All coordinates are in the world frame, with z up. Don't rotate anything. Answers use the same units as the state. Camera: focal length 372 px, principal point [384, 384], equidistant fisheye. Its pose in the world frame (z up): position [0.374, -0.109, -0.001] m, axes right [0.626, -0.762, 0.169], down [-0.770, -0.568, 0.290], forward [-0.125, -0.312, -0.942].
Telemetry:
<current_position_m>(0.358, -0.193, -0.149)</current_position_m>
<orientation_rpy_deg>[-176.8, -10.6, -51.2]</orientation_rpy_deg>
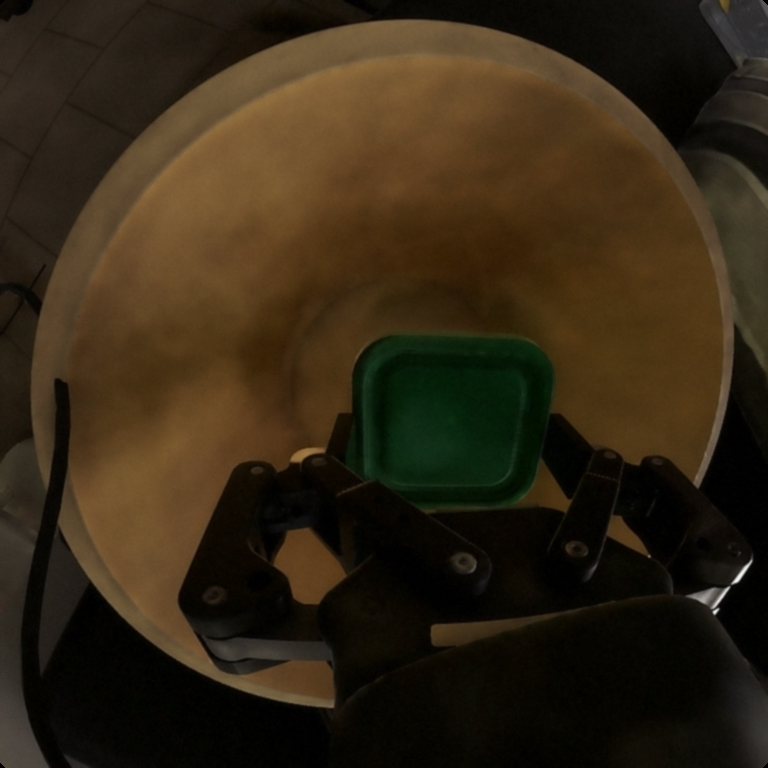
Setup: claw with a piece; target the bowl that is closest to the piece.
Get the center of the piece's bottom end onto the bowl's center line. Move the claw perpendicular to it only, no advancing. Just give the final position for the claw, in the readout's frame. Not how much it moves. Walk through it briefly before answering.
Now at (0.358, -0.193, -0.149)
Move by (-0.009, -0.010, 0.000)
x: 0.358 - 0.009 = 0.349
y: -0.193 - 0.010 = -0.203
z: -0.149 + 0.000 = -0.149
=> (0.349, -0.203, -0.149)
